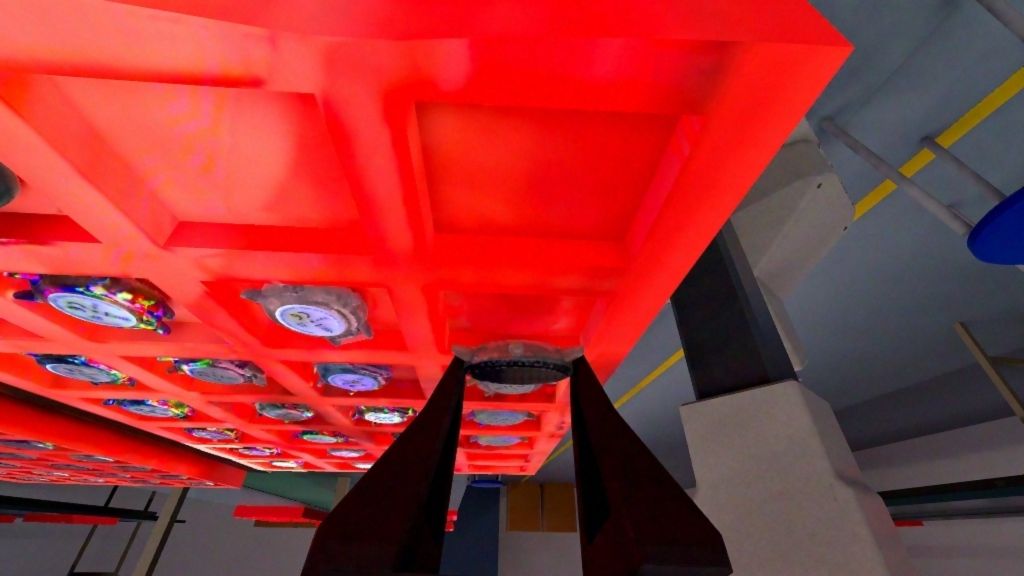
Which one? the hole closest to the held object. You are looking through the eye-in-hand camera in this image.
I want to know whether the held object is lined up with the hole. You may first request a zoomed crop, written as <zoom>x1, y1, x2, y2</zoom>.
<zoom>300, 140, 630, 470</zoom>
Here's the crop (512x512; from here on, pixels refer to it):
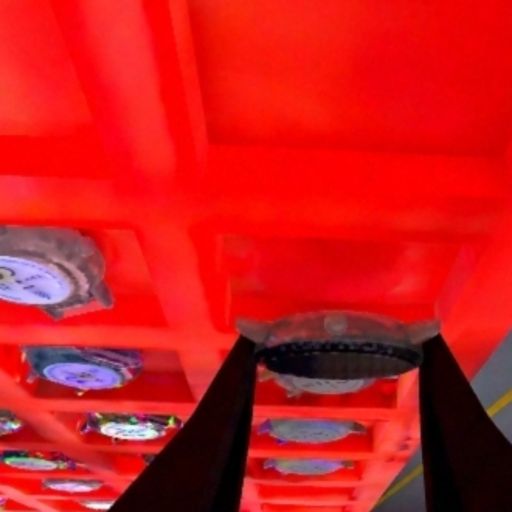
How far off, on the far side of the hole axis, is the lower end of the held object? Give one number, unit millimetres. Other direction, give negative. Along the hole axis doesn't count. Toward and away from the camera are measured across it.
-6.2
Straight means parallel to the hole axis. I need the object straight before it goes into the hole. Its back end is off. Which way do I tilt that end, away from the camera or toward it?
Toward the camera.
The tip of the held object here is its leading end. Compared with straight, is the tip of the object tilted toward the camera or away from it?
The tip is tilted 10° toward the camera.
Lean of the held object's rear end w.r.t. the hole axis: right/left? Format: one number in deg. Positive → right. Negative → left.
0
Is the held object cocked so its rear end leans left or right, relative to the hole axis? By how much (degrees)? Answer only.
0 degrees
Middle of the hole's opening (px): (340, 291)
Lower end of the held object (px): (338, 324)
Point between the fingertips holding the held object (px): (338, 344)
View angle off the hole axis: 62 degrees
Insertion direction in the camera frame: [0.01, -0.83, 0.56]
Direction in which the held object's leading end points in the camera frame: [0.02, -0.92, 0.40]
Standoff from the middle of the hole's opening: 13.0 mm
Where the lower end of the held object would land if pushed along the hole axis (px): (338, 281)
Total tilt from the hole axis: 10 degrees
